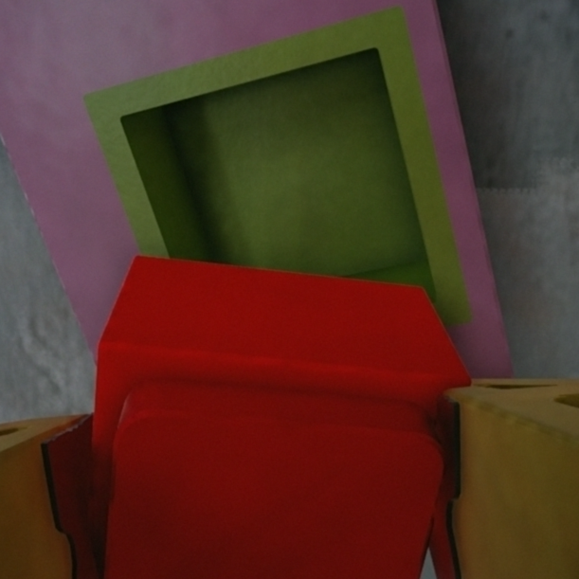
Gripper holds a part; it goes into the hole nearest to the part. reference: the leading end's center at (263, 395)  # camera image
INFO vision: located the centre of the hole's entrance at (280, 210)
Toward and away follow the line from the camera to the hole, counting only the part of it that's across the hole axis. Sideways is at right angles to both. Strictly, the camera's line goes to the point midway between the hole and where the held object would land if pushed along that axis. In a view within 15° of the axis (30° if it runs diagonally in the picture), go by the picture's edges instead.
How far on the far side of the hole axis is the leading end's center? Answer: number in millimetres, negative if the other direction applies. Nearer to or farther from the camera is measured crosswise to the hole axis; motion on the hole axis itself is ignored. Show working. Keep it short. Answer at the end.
Leading end at (263, 395), hole at (280, 210)
Gap along the axis ≈ 13.6 mm
Pushed straight in, it lands at (282, 338)
Its miss has a component of 117.5 px farther from the camera
Scale that way ≈ 7.04 px/mm
Offset = 117.5 / 7.04 = 16.7 mm
So: 16.7
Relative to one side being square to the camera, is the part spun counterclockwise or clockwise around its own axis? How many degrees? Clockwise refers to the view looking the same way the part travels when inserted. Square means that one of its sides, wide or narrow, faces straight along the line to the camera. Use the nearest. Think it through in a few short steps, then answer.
Across its leading end, its midline runs from (124, 382) to (397, 408)
Square to the camera, that would run from (124, 400) to (399, 391)
So it's rolled about 8° clockwise
So: clockwise, 8°
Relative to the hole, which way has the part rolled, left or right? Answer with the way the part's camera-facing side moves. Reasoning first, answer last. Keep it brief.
Across its leading end, its midline runs from (124, 382) to (397, 408)
Matched to the hole, that would run from (133, 431) to (396, 359)
So it's rolled about 24° right
So: right
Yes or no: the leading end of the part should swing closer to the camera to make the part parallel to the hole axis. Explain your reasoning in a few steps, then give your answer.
Leading end at (263, 395)
20 mm back along its center line: (266, 521)
If it were straight, that would be at (221, 521)
The difference has a component of 13.8 px closer to the camera
At about 8.67 px/mm, that's 13.8 / 8.67 = 1.6 mm
Its back end leans asin(1.6 / 20) = 5° that way, so its leading end points farther from the camera
So: yes
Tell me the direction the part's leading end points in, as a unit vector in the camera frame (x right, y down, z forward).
[-0.06, -0.35, 0.93]
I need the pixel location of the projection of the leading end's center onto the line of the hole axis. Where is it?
(259, 252)
